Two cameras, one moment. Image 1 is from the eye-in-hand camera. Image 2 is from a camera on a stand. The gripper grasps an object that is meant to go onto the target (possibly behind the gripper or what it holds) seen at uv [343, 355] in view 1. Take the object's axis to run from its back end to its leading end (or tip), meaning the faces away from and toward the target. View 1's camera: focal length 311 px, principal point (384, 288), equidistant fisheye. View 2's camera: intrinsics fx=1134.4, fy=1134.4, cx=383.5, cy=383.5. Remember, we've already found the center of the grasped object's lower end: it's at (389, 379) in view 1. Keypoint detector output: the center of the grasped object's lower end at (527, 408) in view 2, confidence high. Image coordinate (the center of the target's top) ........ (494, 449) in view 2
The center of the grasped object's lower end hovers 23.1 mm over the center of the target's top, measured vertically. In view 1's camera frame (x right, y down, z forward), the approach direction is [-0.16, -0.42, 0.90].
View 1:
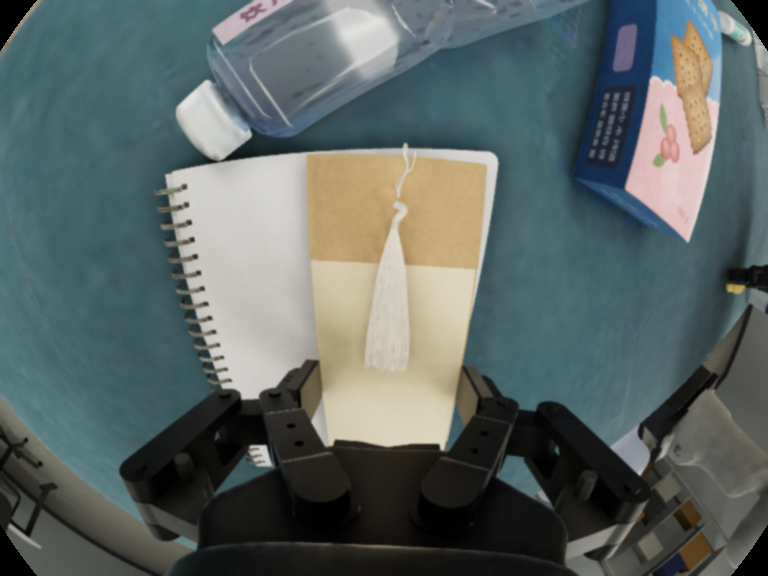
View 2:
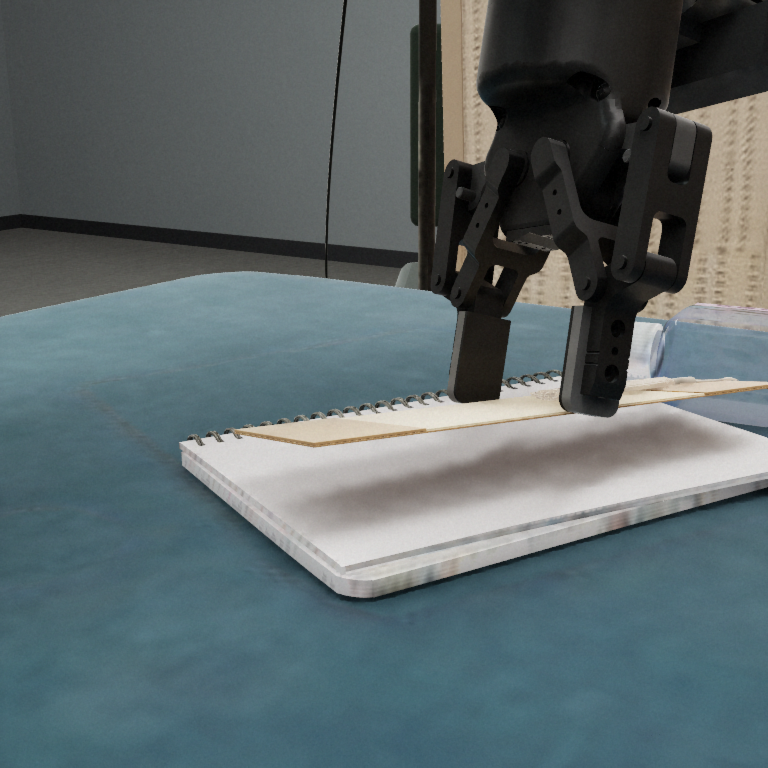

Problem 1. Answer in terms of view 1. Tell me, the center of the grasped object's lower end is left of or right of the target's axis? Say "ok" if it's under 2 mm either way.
Right
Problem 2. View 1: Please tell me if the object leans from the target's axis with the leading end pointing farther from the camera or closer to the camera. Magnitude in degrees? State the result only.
4° farther
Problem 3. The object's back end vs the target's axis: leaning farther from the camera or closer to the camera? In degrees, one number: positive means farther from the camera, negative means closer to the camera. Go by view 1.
-4
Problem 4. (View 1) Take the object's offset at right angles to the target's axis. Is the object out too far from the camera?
Yes
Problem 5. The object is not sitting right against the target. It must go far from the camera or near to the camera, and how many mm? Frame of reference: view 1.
Near to the camera, by 3 mm.
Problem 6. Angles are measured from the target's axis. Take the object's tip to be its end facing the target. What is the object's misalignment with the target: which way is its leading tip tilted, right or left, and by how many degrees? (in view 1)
Right, 12 degrees
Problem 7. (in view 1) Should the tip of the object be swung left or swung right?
It should be swung left.
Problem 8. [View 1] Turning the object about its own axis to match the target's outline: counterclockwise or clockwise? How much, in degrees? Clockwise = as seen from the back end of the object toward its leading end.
1° counterclockwise
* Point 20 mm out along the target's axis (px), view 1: (345, 378)
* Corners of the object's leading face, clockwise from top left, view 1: (307, 148), (486, 153), (433, 492), (336, 487)
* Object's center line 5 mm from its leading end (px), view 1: (389, 385)
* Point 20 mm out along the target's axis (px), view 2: (495, 402)
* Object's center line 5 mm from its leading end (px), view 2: (527, 396)
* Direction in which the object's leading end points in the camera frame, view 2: [0.07, 1.00, 0.07]
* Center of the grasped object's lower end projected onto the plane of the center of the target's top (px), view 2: (526, 465)
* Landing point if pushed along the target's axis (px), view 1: (382, 352)
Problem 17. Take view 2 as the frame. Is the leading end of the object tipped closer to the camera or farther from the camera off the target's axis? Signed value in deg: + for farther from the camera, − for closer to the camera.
-11
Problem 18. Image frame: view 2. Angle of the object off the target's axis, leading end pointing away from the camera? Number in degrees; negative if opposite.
-11
